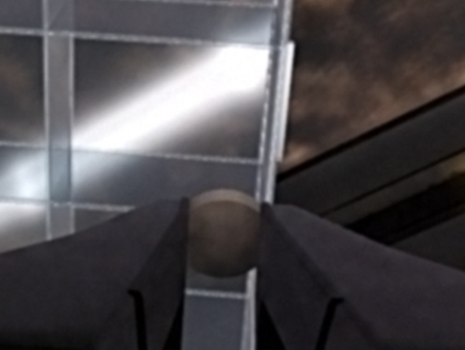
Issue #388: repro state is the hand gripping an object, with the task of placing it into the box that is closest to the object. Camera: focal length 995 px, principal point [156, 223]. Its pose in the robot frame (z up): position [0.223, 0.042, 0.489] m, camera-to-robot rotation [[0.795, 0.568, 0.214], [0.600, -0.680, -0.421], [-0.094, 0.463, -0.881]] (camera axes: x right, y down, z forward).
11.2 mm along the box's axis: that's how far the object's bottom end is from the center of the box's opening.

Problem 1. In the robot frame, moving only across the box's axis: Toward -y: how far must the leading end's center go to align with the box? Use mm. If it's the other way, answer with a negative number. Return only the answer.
-0.9

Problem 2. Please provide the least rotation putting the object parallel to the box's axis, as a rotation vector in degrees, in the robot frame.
[-4, -7, 0]

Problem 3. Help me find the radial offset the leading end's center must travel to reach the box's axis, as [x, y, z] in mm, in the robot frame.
[-12.3, 0.9, 0.0]

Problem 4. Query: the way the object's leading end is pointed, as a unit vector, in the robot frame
[-0.11, 0.07, -0.99]

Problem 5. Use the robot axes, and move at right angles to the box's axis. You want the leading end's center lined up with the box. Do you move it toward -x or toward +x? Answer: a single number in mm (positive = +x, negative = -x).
-12.3

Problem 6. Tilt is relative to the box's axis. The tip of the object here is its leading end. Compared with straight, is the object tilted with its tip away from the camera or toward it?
It's tilted with its tip toward the camera.

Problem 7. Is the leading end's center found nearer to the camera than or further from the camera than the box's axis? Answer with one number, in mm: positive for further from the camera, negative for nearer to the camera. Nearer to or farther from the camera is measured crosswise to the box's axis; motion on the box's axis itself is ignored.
6.9

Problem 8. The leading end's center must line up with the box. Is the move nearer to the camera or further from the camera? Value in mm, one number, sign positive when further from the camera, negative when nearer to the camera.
-6.9

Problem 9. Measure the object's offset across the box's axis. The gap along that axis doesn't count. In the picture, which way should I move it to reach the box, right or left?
left
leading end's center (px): [223, 223]
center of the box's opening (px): [159, 128]
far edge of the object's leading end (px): [216, 260]
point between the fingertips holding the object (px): [223, 245]
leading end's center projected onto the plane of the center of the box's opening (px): [225, 186]
